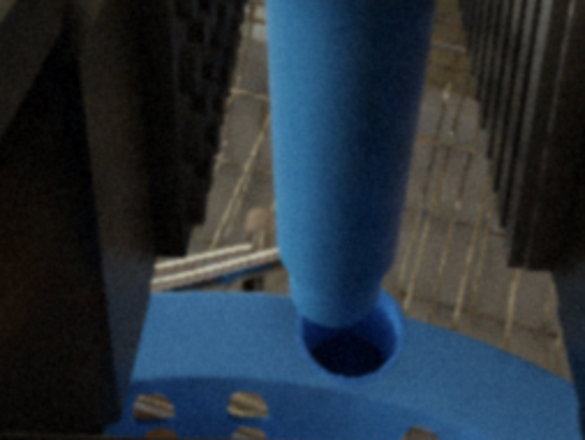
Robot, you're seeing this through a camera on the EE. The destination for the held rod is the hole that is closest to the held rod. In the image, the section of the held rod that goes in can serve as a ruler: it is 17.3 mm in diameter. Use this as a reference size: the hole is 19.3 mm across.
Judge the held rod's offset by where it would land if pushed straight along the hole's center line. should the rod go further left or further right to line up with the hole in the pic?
further right

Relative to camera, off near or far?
Far
